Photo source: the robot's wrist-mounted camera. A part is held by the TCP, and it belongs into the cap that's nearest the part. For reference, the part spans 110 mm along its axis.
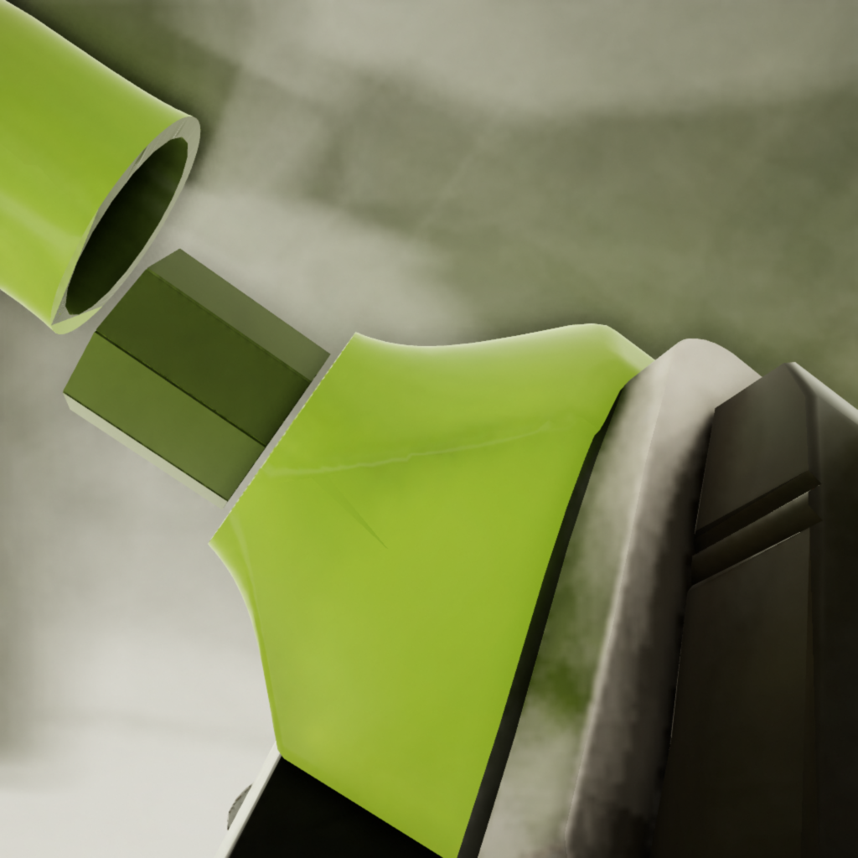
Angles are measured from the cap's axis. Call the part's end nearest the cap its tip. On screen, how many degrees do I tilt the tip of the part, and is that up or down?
1.9°, down

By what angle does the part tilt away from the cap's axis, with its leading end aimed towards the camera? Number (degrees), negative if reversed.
-1.4

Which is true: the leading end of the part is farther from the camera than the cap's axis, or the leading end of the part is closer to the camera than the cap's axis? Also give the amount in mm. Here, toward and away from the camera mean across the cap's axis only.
closer, 2 mm

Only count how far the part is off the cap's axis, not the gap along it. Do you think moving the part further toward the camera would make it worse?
Yes

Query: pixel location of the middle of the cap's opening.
(128, 227)

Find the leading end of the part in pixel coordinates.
(124, 329)

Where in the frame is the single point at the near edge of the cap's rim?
(107, 207)

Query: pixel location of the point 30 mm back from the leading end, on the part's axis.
(447, 549)

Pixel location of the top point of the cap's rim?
(187, 141)

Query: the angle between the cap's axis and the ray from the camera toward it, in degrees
76.9°

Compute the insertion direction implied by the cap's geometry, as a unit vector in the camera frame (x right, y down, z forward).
[-0.82, -0.54, -0.16]

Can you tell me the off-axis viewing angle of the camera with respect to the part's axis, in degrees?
78.6°

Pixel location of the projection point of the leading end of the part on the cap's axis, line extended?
(177, 260)

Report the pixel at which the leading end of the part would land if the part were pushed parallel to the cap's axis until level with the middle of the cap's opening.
(72, 296)
